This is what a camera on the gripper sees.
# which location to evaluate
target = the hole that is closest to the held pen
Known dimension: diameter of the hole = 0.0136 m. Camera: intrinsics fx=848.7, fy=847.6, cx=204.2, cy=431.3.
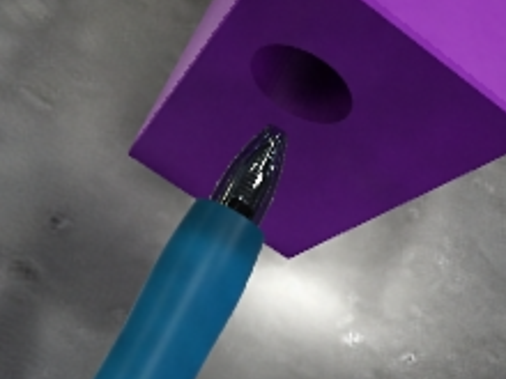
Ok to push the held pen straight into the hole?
No. Swing the held pen's back end 7.4° toward the viewer, pivoting on its leading end. Shift the held pen 1.6 mm toward the viewer. Then push it straight in.
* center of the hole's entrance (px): (300,85)
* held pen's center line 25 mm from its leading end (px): (181,313)
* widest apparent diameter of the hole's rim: 113 px
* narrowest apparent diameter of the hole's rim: 62 px
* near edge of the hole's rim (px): (316,56)
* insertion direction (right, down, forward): [0.45, -0.88, 0.15]
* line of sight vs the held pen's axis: 69.4°
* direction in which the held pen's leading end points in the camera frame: [0.46, -0.89, 0.02]
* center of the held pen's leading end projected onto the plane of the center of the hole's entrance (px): (298,92)
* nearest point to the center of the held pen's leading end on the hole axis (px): (279,125)
